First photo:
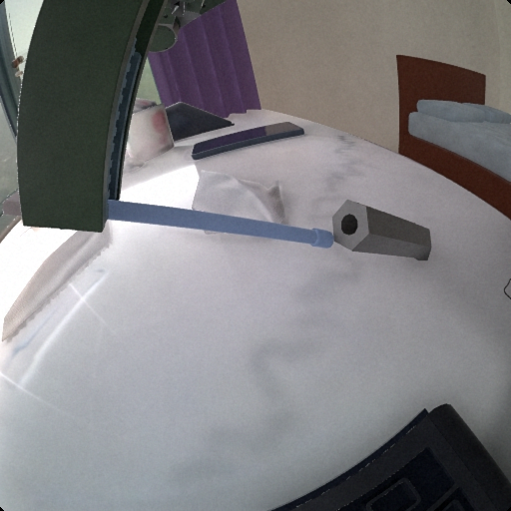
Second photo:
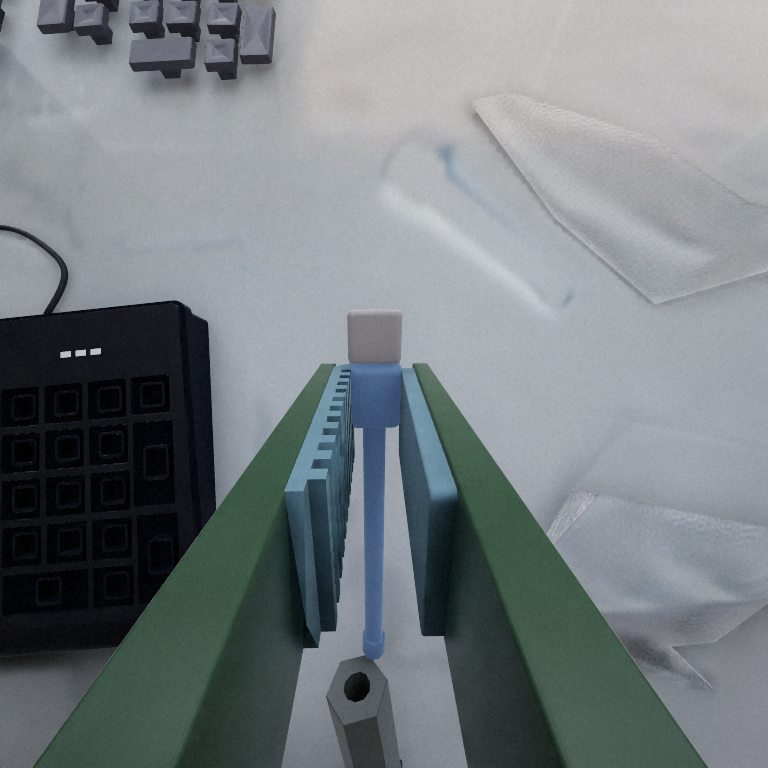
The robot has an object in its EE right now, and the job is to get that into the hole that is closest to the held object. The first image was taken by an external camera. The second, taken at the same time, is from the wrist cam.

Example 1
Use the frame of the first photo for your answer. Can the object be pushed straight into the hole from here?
No. Swing the object's rear end 2° down in the image and 5° towards the camera, pivoting on its leading end. Move the object 6.9 mm up in the image and 8.4 mm towards the camera. Then guide it straight in.
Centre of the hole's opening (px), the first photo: (349, 224)
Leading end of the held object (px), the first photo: (328, 239)
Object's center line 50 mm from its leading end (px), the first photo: (196, 216)
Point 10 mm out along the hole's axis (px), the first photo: (330, 220)
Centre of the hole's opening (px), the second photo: (357, 686)
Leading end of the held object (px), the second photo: (373, 649)
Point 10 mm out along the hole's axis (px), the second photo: (352, 666)
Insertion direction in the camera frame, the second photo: [0.10, 0.93, 0.36]
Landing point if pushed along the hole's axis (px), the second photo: (374, 651)
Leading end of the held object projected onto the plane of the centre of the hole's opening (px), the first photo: (330, 240)
